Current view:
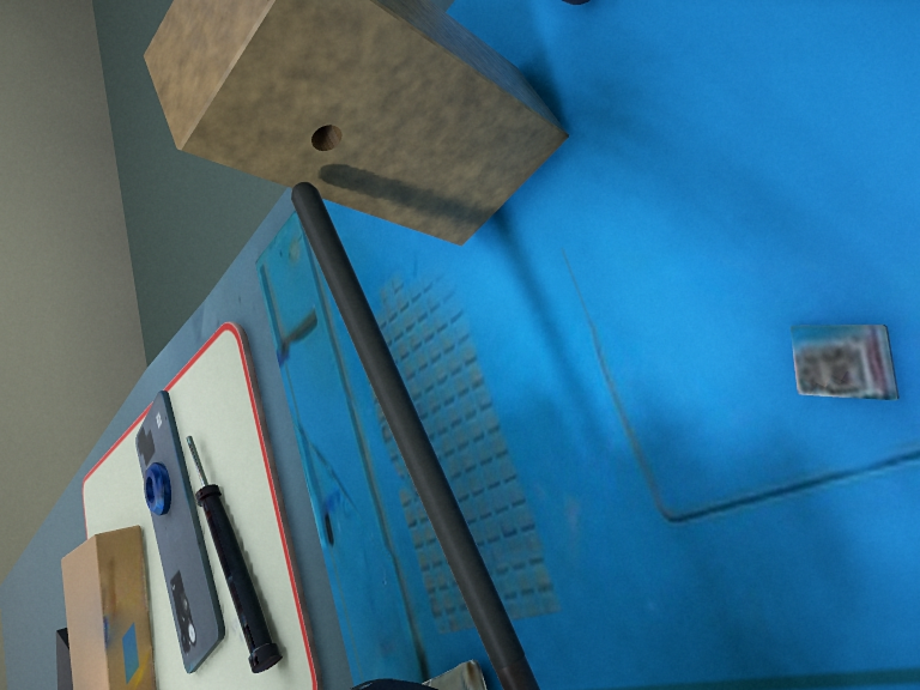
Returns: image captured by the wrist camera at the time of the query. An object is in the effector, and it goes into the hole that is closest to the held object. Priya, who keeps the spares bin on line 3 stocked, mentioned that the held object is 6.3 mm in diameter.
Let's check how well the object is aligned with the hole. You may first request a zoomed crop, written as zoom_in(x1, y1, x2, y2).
zoom_in(210, 80, 410, 280)
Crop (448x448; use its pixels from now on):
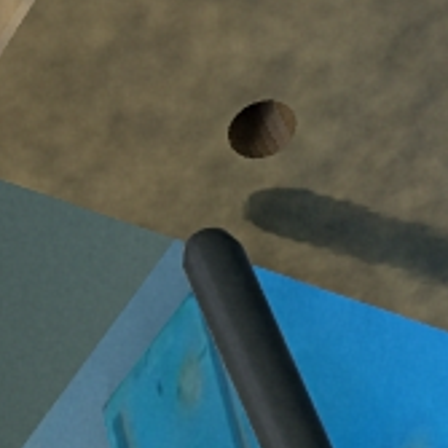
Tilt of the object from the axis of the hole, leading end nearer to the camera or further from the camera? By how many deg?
12° nearer
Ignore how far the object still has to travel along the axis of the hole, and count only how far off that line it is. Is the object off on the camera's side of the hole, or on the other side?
the other side
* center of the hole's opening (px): [262, 129]
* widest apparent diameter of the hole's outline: 72 px
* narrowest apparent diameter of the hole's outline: 55 px
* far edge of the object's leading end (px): [210, 246]
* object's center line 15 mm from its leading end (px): [258, 359]
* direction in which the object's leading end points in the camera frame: [-0.42, -0.88, 0.24]
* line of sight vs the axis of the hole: 44°
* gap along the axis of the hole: 7.0 mm
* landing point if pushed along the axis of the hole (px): [180, 187]
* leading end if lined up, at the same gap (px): [286, 176]
